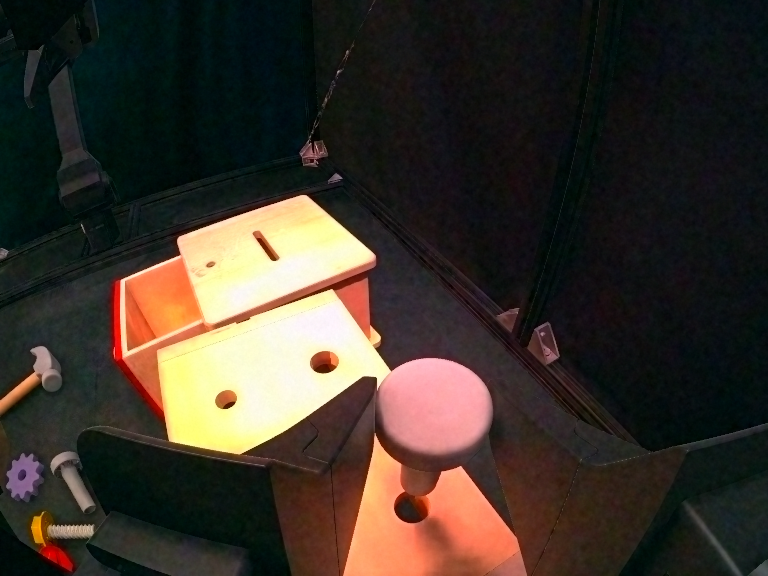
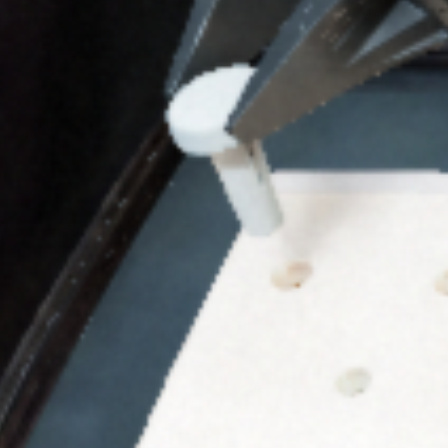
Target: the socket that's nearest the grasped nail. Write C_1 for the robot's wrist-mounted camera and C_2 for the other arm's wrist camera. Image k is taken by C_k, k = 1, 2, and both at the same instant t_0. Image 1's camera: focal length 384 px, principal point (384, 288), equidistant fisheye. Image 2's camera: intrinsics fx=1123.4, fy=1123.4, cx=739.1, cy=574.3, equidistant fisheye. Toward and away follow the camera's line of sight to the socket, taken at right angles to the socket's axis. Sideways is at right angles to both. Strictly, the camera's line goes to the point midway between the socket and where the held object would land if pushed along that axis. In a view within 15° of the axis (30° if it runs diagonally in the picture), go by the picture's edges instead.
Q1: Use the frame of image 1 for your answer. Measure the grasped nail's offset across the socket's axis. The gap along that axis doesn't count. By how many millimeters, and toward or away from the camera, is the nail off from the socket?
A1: 3.0 mm away from the camera.
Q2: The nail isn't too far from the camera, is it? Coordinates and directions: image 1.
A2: Yes, it is.
